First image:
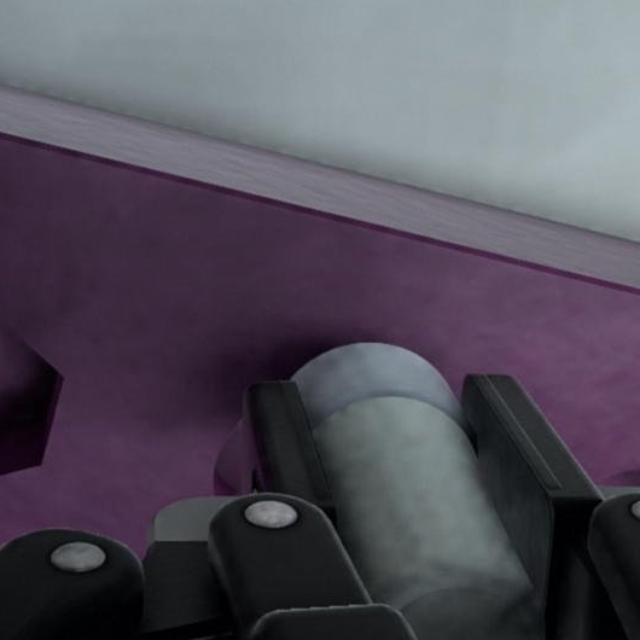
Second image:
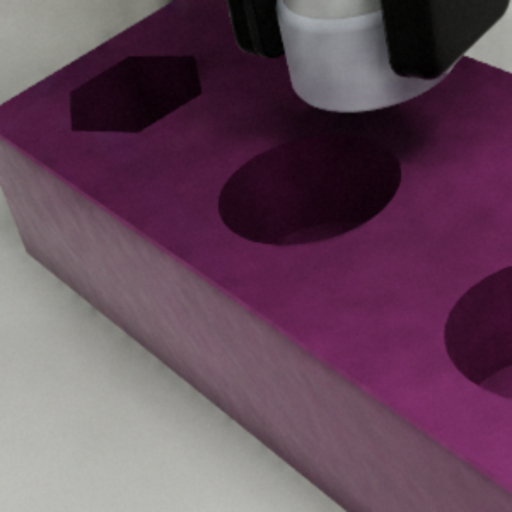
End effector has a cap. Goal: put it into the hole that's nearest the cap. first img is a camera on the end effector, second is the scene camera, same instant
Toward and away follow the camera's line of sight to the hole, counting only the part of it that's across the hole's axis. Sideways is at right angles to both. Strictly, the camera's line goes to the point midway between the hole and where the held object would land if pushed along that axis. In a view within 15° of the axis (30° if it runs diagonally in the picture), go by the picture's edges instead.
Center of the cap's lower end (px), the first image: (363, 427)
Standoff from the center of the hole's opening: 14 mm
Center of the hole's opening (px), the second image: (307, 187)
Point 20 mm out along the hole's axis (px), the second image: (285, 80)
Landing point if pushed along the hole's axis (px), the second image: (386, 140)
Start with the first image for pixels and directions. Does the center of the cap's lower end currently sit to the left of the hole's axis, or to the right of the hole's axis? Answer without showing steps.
Right
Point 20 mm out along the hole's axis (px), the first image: (331, 549)
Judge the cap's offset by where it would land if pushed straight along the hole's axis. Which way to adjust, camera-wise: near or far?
Far.
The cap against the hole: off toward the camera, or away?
toward the camera
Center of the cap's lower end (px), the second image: (374, 65)
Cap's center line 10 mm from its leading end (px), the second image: (364, 8)
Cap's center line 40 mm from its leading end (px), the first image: (428, 590)
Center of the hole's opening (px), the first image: (310, 480)
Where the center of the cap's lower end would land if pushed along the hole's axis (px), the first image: (345, 387)
